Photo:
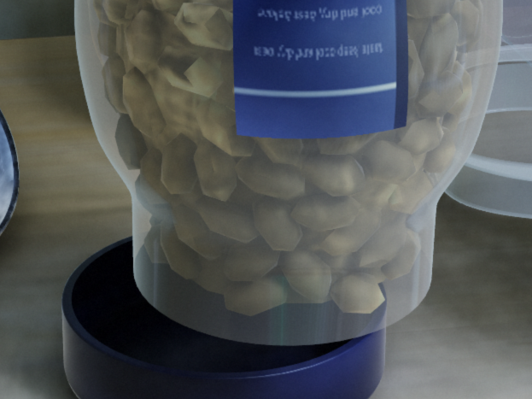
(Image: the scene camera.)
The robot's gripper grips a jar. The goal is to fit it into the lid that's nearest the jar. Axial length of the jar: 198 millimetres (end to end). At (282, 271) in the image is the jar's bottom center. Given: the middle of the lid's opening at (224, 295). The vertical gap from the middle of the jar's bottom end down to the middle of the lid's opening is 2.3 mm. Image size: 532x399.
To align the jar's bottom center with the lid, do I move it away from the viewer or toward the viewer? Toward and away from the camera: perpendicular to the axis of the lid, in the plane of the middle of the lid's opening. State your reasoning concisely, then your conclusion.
Bottom at (282, 271), lid at (224, 295)
Gap along the axis ≈ 2.3 mm
Pushed straight in, it lands at (282, 281)
Its miss has a component of 13.7 px away from the viewer
Scale that way ≈ 2.36 px/mm
Offset = 13.7 / 2.36 = 5.8 mm
=> toward
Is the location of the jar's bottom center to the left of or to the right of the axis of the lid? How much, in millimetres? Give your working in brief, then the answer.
Bottom at (282, 271), lid at (224, 295)
Gap along the axis ≈ 2.3 mm
Pushed straight in, it lands at (282, 281)
Its miss has a component of 58.0 px to the right
Scale that way ≈ 4.9 px/mm
Offset = 58.0 / 4.9 = 11.8 mm
=> right, 11.8 mm
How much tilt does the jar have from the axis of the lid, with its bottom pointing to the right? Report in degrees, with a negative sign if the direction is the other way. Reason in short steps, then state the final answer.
Bottom at (282, 271)
50 mm back along its center line: (284, 47)
If it were straight, that would be at (285, 47)
The difference has a component of 0.5 px to the left
At about 5.1 px/mm, that's 0.5 / 5.1 = 0.1 mm
Its back end leans asin(0.1 / 50) = 0° that way
=> 0
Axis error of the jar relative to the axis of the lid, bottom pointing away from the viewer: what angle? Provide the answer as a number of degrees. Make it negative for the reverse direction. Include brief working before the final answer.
If it were straight, the jar would be seen about 62° from end-on
It's seen about 61° from end-on
Its back end leans 62 - 61 = 1° toward the viewer, so its bottom points away from the viewer
=> +1
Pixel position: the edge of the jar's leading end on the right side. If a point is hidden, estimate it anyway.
(431, 272)
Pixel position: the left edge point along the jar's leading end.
(133, 271)
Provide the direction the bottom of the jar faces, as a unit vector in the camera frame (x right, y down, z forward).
[-0.02, 0.87, 0.49]
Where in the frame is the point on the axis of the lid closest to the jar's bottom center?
(224, 285)
